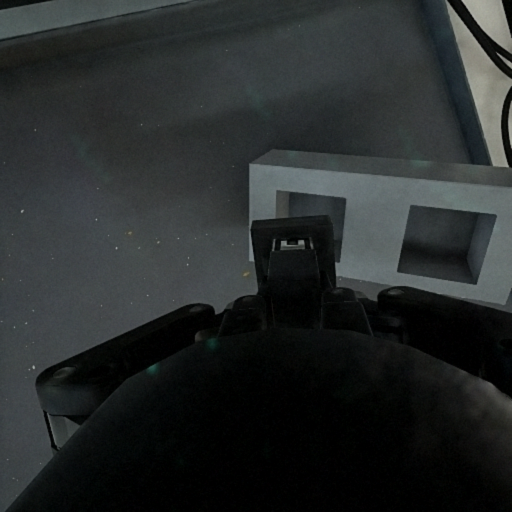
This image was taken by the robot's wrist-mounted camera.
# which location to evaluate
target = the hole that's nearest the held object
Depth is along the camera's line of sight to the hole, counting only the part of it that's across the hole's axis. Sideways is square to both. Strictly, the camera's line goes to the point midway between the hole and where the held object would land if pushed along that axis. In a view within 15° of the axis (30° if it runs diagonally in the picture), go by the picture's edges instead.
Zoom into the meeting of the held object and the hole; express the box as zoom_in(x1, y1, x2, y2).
zoom_in(170, 160, 370, 360)
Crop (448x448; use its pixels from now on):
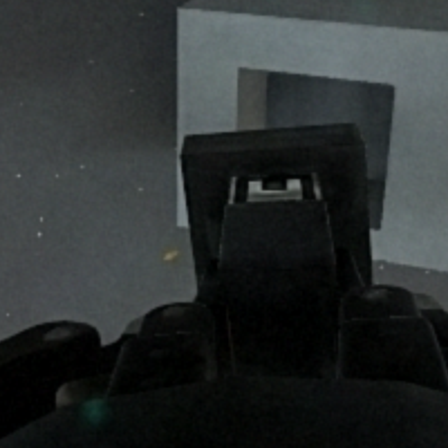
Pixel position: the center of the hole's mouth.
[310, 150]
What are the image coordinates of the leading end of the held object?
[278, 207]
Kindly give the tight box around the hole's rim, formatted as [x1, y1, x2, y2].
[232, 67, 399, 230]
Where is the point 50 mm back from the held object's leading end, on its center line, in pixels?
[279, 316]
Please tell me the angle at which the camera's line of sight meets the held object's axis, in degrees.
24.7°
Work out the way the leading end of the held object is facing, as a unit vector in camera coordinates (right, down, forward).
[0.09, -0.43, 0.90]
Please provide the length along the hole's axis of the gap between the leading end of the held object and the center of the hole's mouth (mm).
40.0 mm
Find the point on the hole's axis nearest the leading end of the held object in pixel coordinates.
[277, 208]
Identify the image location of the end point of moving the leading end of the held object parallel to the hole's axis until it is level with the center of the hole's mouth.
[311, 149]
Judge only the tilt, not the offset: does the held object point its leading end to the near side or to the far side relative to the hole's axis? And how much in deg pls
far side, 6.7°
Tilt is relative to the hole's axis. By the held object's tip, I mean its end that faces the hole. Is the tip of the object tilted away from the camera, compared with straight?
Yes
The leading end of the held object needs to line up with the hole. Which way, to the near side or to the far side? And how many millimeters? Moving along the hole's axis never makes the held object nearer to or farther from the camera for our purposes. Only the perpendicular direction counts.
far side, 0.4 mm
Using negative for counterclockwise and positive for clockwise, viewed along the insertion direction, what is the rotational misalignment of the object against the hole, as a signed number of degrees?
-7.6°
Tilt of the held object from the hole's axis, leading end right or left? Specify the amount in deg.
left, 12.0°
